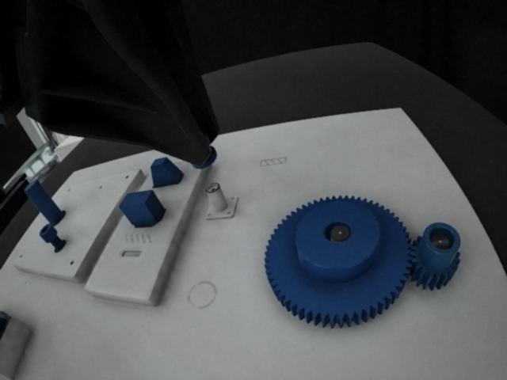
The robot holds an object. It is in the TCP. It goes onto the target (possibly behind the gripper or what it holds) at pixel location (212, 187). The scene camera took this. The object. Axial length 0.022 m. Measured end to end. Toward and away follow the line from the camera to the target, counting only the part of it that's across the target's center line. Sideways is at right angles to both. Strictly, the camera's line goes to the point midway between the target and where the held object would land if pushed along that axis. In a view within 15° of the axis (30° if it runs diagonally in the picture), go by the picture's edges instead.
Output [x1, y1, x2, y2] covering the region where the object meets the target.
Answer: [160, 120, 260, 220]
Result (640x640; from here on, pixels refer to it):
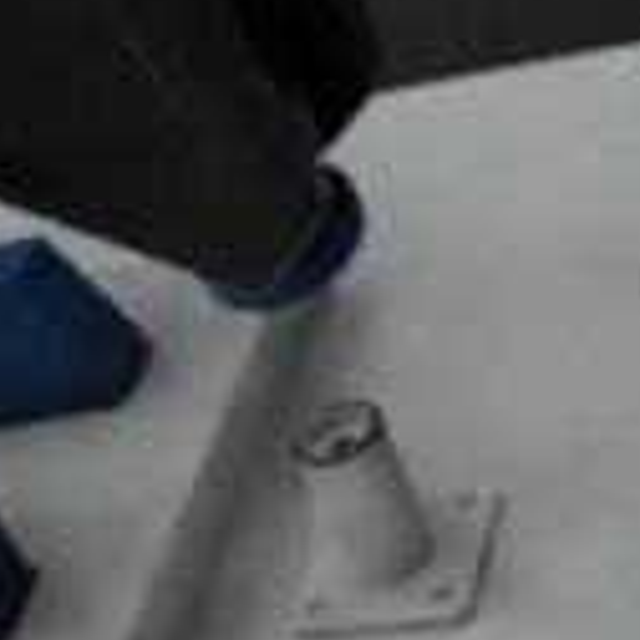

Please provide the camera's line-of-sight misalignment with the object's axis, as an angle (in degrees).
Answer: 51

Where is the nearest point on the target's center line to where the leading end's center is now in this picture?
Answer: x=255, y=251

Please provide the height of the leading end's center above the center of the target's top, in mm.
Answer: 19

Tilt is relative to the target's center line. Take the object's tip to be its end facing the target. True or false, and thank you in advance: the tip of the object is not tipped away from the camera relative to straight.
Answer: False

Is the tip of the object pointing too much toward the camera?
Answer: No

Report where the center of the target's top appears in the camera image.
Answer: x=335, y=429

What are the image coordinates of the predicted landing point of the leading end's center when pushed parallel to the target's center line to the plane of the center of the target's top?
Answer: x=364, y=427

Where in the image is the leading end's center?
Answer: x=285, y=248

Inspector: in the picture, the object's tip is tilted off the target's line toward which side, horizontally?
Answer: Right

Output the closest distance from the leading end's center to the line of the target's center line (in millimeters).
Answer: 3
